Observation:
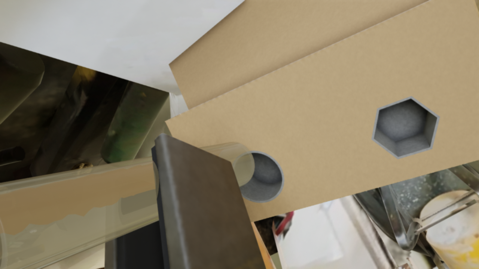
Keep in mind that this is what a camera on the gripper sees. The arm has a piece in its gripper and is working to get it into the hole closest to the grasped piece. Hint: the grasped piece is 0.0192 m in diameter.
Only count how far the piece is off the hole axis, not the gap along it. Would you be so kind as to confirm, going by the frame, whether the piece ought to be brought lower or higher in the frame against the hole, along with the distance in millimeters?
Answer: Lower, 6.3 mm
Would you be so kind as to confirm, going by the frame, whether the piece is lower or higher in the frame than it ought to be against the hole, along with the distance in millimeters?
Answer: Higher, 6.3 mm
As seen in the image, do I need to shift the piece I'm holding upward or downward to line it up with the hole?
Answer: downward
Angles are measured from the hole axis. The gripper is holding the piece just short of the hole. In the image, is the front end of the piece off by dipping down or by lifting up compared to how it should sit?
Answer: down
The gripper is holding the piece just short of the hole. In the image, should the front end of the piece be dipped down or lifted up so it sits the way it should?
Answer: up
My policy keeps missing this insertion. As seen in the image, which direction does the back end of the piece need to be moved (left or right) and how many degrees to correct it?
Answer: Right, 9 degrees
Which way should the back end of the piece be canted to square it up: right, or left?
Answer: It should be canted right.
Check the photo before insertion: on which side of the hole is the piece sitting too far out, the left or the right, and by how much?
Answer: The left, 8.8 mm
